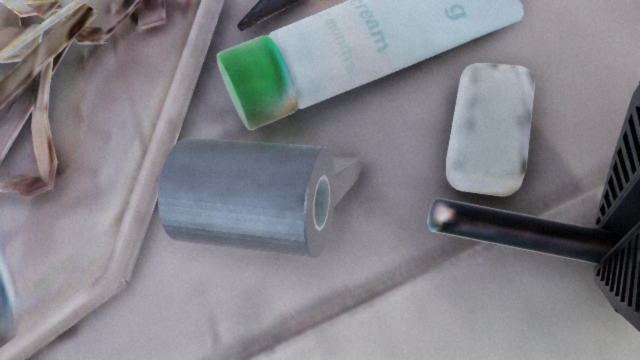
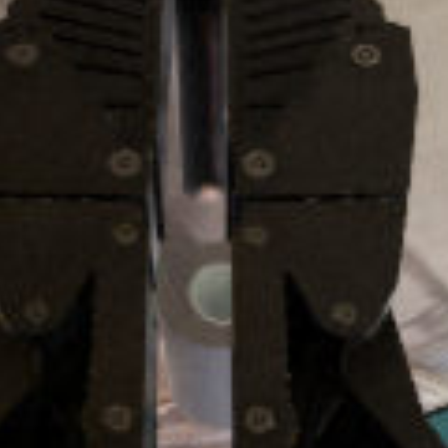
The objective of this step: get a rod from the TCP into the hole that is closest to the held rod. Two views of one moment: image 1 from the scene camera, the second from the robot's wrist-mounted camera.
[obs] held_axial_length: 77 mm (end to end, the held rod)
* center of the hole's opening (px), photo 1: (322, 202)
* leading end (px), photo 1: (430, 213)
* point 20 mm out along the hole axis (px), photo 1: (391, 209)
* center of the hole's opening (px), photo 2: (223, 293)
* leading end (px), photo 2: (203, 189)
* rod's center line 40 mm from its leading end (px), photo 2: (200, 38)
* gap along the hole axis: 30.3 mm
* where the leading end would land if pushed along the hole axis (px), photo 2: (208, 265)
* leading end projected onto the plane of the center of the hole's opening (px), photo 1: (329, 203)

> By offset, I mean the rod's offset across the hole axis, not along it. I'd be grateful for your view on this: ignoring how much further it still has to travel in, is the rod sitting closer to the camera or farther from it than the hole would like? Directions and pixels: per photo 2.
farther

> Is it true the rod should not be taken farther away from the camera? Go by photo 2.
Yes

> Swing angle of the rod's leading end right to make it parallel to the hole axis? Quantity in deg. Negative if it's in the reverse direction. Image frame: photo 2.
1.8

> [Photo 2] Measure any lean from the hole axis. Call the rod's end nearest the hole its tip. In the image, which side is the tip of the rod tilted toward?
Left

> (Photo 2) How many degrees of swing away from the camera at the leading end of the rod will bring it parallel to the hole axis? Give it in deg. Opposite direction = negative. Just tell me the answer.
11.0

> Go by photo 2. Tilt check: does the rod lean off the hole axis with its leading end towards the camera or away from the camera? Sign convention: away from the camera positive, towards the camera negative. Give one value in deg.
-11.0

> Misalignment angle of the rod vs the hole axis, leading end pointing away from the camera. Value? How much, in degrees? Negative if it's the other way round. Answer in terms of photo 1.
-9.7
